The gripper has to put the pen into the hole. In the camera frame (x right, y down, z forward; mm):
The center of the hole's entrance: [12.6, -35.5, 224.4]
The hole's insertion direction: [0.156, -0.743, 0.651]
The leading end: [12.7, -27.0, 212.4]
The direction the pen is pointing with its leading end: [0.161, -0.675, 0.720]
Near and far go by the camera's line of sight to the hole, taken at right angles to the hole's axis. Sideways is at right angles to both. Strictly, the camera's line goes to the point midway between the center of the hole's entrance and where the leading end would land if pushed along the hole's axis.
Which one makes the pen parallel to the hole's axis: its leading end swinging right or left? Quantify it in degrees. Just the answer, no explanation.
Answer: left, 1 degree

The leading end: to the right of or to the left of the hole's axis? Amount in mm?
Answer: right, 2 mm

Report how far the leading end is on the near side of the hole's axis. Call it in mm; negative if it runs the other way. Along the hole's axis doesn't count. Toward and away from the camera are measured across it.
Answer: +4

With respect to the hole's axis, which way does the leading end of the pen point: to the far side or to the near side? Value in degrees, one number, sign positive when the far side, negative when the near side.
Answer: +5
